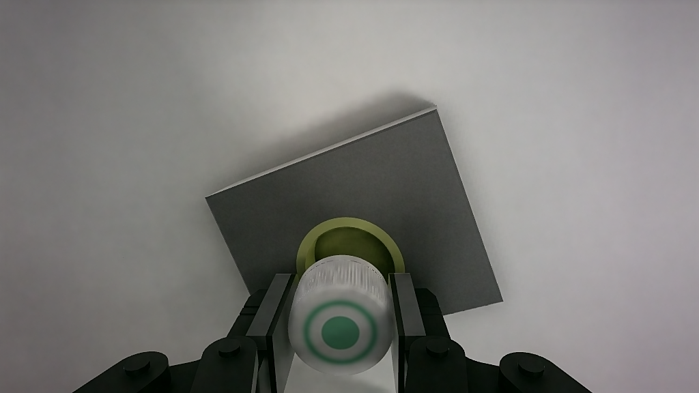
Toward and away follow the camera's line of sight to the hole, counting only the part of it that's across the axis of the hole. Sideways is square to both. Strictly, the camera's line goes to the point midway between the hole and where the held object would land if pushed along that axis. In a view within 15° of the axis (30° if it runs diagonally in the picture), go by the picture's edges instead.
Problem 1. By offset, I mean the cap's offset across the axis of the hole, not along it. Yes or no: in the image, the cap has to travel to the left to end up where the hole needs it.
Yes

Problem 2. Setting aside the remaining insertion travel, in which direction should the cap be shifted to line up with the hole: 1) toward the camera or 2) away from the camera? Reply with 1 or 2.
1

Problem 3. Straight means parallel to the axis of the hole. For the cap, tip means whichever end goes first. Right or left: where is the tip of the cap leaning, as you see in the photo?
left

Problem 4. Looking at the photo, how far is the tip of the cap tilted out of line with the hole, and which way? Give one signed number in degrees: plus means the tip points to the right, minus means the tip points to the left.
-10°
